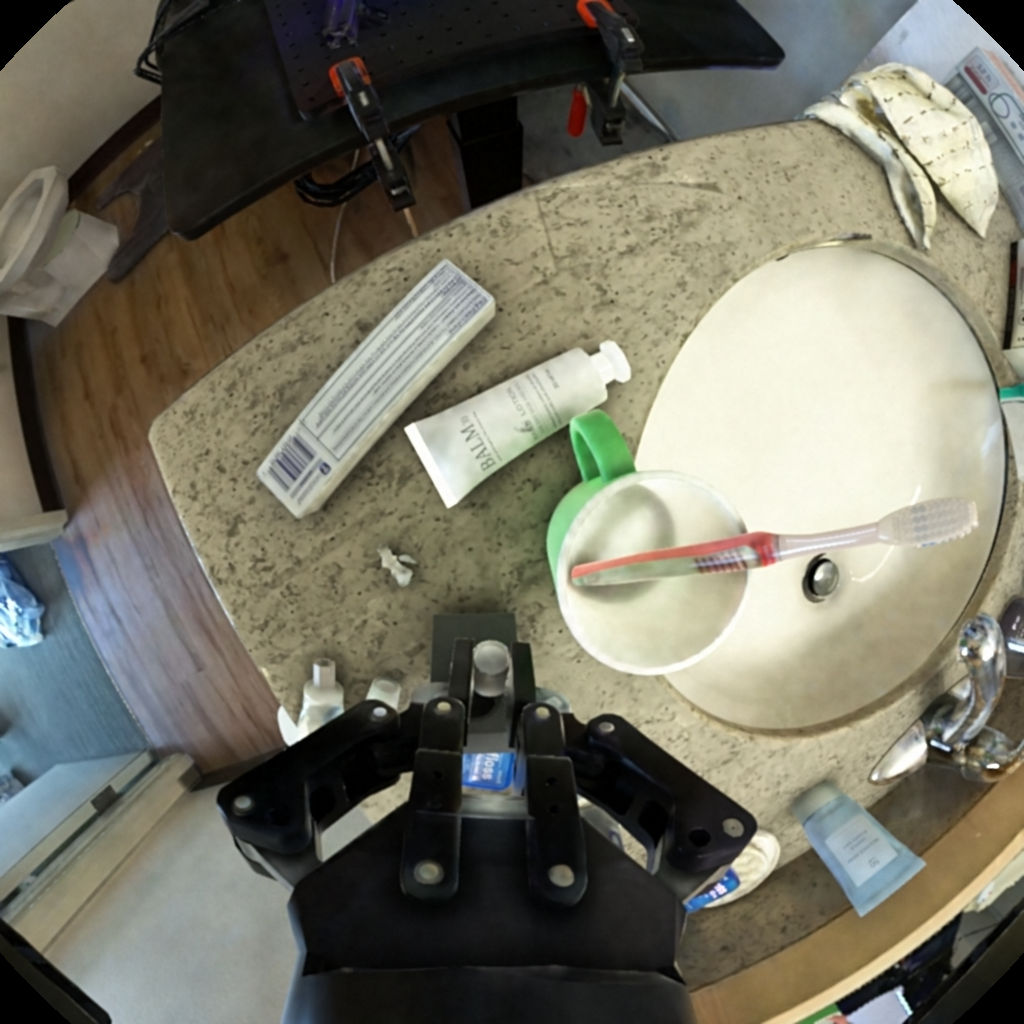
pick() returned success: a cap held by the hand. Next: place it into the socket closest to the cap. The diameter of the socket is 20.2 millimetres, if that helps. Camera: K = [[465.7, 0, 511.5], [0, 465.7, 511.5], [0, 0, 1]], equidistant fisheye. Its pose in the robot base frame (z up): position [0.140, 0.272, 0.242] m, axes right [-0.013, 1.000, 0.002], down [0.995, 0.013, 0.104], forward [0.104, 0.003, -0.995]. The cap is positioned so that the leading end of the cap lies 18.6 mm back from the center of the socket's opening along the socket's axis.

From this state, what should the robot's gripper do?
Swing the cap's rear end 2.6° left and 8.1° to the far side, pivoting on its leading end. Shift the cap 7.4 mm left and 1.4 mm to the far side. Then push it straight in.

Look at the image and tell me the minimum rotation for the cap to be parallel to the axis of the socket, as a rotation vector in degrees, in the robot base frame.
[2, -8, 3]

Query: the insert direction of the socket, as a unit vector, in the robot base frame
[0.85, -0.02, -0.53]

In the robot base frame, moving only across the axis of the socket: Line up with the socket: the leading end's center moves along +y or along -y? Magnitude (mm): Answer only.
-y, 7.5 mm
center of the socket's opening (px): (472, 697)
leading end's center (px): (489, 677)
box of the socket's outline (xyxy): [448, 677, 495, 717]
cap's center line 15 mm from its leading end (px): (491, 661)
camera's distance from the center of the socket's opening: 20.3 cm
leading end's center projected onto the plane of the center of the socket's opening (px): (490, 699)
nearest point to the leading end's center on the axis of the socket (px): (470, 674)
